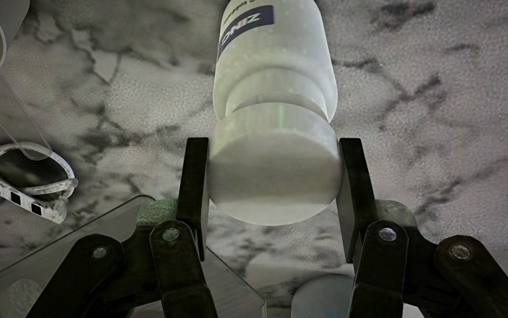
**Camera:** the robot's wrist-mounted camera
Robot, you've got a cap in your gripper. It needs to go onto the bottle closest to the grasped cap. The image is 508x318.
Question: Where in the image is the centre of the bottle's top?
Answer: (277, 136)
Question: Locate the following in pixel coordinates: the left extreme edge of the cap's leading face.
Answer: (205, 158)
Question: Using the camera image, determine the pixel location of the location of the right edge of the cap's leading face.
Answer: (339, 151)
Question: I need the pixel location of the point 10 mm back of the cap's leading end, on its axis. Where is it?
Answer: (273, 175)
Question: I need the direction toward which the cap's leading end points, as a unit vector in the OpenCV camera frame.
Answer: [-0.01, -0.69, 0.72]
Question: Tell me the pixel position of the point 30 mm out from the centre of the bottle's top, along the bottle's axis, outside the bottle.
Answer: (280, 189)
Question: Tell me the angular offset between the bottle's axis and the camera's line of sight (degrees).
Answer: 37 degrees
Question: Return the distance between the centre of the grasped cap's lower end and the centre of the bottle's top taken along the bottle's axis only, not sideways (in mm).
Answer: 18 mm
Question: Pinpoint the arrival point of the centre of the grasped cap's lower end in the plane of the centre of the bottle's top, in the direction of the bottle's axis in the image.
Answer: (270, 124)
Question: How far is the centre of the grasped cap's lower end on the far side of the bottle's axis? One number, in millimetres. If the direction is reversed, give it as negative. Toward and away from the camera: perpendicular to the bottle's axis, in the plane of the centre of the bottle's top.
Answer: -6
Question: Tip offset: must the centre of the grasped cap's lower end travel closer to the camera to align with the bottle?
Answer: no
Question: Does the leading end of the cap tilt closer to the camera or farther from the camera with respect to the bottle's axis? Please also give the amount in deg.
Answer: closer, 4 degrees
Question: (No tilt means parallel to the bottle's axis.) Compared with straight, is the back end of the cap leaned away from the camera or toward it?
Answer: Away from the camera
